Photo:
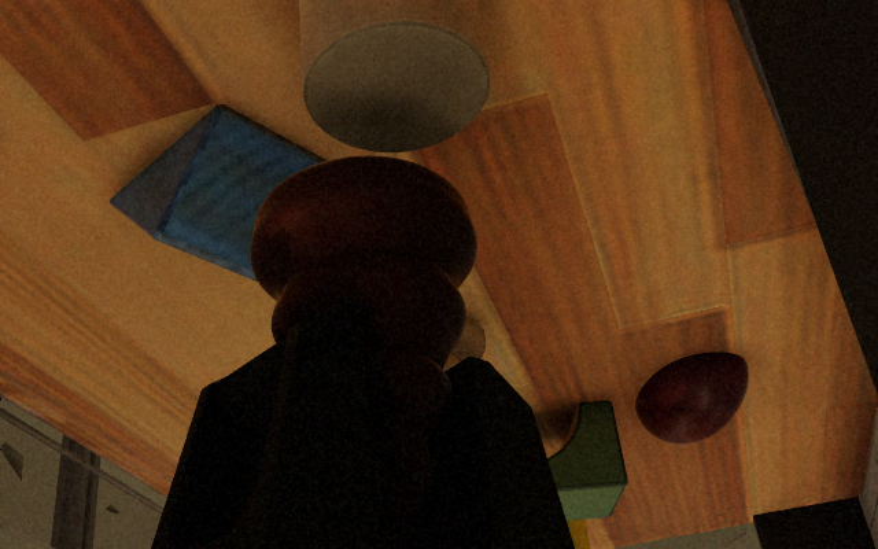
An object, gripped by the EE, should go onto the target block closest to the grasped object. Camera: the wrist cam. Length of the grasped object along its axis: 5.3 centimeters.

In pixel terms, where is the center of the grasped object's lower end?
(361, 212)
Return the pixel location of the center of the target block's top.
(397, 94)
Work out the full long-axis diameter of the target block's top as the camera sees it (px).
189
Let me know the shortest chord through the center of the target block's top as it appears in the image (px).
130
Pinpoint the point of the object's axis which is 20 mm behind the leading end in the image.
(370, 325)
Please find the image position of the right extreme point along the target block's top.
(491, 86)
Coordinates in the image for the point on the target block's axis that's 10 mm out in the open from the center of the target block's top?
(403, 145)
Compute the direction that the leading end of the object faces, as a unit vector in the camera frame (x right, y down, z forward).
[-0.10, -0.83, 0.54]
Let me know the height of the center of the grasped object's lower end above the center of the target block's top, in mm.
13.7
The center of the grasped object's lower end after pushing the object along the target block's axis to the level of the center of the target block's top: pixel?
(356, 143)
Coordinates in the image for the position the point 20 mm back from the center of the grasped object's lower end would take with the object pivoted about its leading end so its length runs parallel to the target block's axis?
(370, 325)
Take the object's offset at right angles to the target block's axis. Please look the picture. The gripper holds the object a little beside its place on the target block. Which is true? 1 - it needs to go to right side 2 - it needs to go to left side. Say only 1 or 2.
1
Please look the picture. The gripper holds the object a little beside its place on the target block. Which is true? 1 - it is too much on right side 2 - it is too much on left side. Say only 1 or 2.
2
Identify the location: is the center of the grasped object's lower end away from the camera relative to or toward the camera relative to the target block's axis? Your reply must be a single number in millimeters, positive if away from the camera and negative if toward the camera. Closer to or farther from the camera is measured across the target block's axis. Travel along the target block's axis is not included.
10.4
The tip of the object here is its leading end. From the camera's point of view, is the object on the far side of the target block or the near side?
The far side
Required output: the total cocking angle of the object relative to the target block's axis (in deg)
0.1
